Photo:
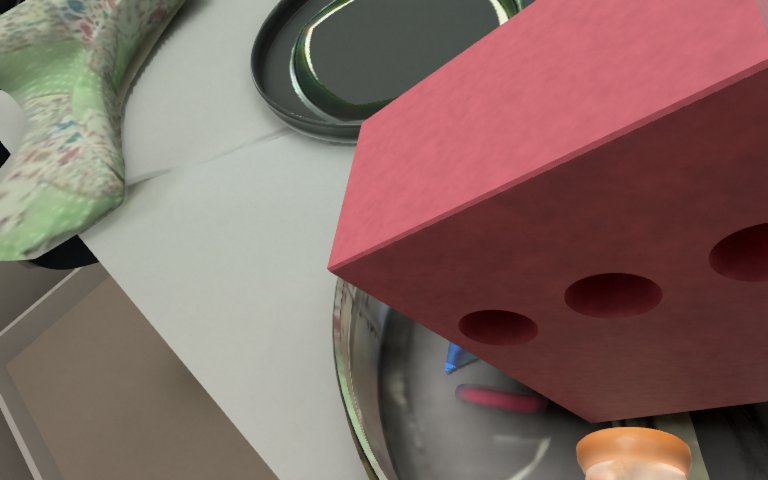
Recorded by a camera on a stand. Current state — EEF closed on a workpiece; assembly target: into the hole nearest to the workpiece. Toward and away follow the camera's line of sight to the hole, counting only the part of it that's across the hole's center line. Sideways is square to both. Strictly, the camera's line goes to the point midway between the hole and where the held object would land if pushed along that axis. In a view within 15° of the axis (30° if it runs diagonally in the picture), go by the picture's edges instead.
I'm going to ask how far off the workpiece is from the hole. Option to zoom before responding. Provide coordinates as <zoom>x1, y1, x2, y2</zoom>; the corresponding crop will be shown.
<zoom>430, 160, 750, 480</zoom>
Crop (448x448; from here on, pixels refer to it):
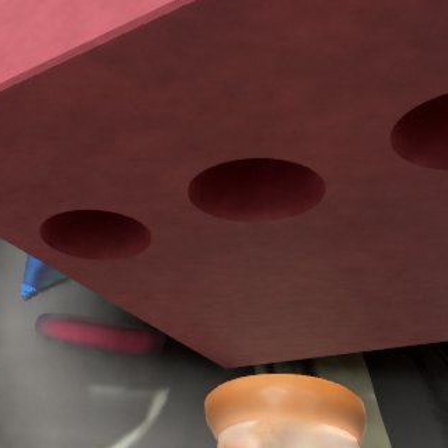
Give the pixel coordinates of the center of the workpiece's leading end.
(281, 402)
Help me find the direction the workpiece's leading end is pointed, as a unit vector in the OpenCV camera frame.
[0.15, -0.76, 0.64]
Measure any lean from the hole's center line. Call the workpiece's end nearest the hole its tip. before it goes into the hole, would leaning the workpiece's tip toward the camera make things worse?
no
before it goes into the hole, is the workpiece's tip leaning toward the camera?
no
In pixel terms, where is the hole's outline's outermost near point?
(251, 158)
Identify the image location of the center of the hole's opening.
(254, 192)
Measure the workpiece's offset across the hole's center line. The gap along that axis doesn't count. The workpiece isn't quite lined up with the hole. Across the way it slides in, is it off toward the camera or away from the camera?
toward
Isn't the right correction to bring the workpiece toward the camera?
No
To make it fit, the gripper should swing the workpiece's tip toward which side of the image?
Right
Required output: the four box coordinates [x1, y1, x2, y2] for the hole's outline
[188, 158, 325, 221]
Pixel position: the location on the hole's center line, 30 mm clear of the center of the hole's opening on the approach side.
(270, 383)
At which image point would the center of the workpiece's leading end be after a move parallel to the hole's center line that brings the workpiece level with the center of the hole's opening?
(262, 187)
